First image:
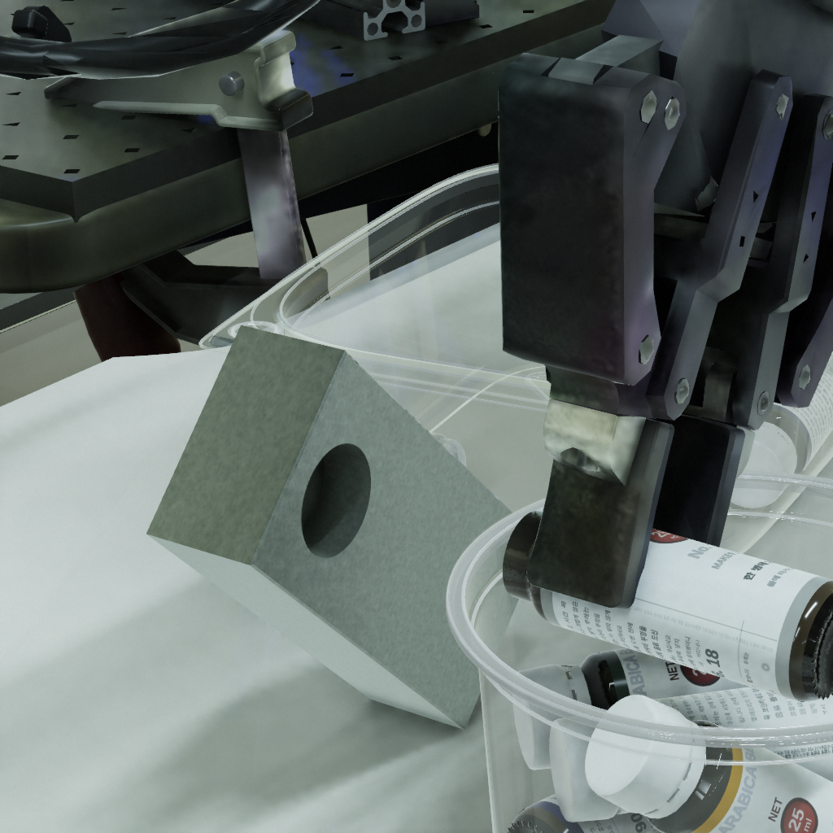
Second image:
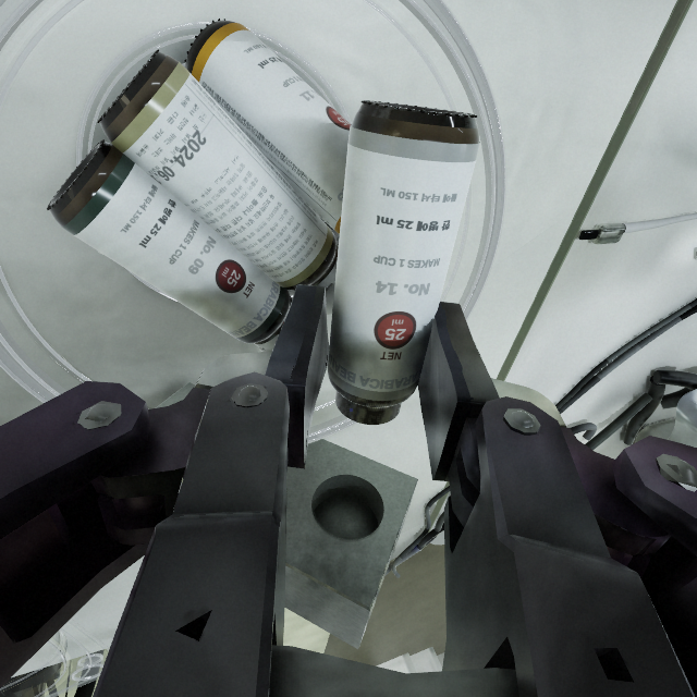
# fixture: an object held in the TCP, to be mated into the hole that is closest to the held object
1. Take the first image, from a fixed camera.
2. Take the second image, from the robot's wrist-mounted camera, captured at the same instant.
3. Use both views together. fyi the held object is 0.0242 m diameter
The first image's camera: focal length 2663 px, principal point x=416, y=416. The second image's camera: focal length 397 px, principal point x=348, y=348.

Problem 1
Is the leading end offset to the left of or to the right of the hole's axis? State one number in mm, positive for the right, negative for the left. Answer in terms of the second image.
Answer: 0.5
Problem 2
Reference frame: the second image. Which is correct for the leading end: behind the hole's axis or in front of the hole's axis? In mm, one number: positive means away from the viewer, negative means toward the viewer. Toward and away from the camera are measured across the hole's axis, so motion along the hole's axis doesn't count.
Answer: 0.0
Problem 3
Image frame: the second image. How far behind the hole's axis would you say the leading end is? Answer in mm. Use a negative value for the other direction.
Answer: 0.0
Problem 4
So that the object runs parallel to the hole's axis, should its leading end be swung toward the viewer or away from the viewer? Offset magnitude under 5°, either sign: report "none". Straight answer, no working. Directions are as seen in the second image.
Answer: none
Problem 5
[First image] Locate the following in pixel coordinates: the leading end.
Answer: x=526, y=554
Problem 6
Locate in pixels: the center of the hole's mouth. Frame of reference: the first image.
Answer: x=336, y=500
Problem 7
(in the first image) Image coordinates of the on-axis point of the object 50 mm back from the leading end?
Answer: x=743, y=619
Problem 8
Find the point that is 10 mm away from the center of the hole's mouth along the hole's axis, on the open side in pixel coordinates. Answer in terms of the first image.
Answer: x=374, y=511
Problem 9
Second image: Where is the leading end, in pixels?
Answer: x=367, y=401
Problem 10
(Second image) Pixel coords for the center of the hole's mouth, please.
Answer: x=348, y=504
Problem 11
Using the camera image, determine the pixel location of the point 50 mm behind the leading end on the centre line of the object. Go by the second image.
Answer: x=399, y=219
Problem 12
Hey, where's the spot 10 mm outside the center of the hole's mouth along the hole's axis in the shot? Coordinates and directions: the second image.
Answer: x=351, y=486
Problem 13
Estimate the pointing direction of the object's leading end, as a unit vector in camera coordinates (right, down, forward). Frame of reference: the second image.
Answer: [-0.10, 0.83, 0.55]
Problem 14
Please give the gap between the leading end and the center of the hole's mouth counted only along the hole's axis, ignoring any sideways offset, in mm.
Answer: 48.4 mm
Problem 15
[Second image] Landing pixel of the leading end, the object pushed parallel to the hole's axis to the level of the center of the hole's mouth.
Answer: x=349, y=505
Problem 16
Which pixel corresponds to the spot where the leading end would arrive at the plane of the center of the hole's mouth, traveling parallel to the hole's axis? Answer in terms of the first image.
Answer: x=335, y=500
